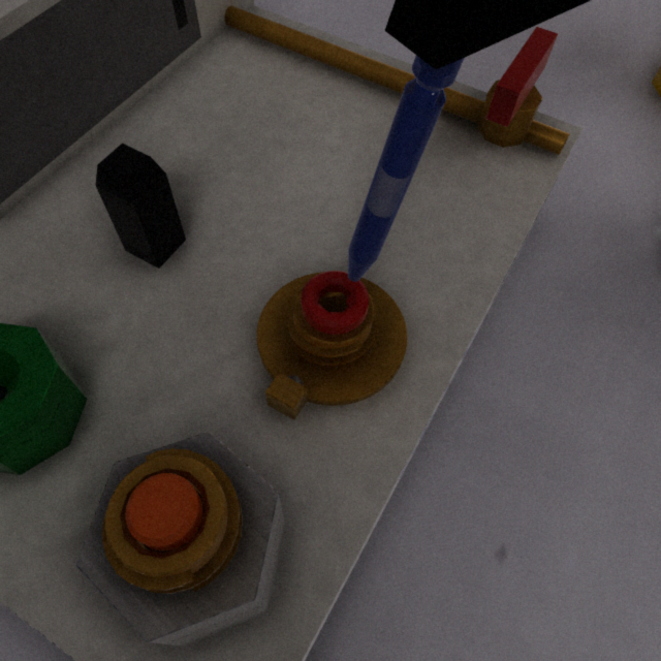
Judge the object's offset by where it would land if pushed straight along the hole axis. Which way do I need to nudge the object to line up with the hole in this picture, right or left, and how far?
Left, 4.5 mm
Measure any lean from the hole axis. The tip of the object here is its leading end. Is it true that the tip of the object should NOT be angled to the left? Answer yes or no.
yes
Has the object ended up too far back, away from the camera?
Yes
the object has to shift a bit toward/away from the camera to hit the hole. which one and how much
toward, 5.6 mm
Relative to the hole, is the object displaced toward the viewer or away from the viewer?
Away from the viewer
